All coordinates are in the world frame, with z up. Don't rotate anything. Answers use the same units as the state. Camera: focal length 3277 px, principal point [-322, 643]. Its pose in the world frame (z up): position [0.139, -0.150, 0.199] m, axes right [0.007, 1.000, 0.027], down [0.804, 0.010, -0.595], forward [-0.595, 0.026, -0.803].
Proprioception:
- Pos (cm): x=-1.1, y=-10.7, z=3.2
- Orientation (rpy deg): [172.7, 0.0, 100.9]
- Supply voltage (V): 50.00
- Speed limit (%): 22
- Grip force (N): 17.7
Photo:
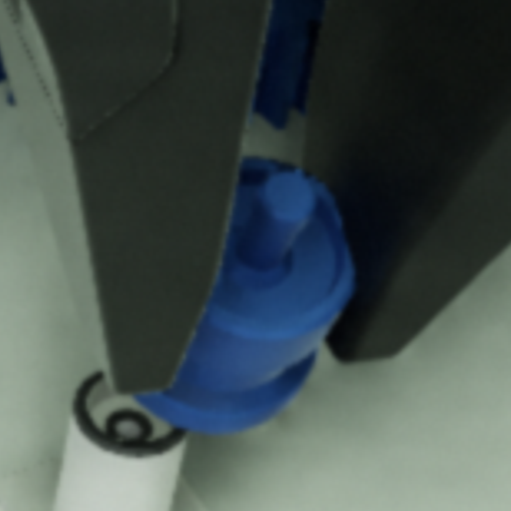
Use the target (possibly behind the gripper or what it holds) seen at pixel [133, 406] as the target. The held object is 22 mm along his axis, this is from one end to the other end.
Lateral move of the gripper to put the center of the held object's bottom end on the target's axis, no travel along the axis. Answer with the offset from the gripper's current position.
x=0.3, y=-0.5, z=0.0
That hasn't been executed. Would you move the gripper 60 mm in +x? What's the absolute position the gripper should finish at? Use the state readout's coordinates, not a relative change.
x=4.9, y=-10.7, z=3.2
